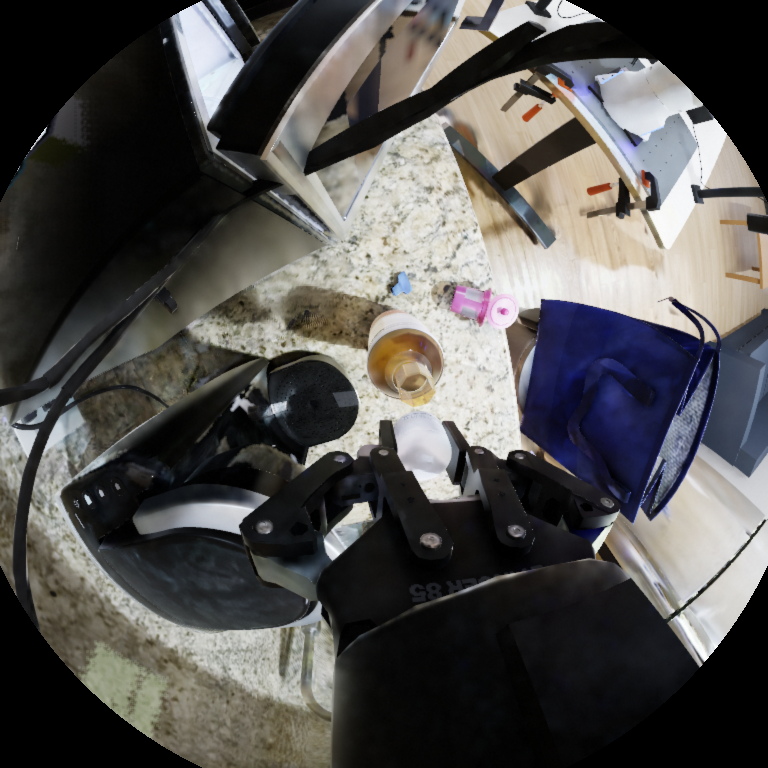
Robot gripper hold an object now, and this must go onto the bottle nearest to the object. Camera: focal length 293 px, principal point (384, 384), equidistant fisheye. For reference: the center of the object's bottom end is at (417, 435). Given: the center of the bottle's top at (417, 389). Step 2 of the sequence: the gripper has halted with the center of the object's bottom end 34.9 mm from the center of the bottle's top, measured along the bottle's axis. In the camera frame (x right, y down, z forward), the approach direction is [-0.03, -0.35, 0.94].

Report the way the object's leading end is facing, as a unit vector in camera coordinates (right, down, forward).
[0.02, -0.26, 0.96]
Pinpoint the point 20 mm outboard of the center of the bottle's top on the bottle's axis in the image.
(421, 402)
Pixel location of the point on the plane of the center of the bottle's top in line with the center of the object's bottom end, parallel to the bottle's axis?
(411, 409)
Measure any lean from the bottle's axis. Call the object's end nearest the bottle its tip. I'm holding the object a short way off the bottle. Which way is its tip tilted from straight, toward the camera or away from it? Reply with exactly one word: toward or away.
away
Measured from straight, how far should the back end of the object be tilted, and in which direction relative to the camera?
6°, away from the camera
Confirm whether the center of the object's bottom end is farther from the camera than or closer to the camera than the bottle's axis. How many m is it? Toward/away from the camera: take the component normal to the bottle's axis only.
farther, 0.012 m
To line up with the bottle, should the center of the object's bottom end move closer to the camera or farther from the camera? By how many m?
closer, 0.012 m
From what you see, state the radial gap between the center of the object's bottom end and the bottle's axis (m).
0.015 m
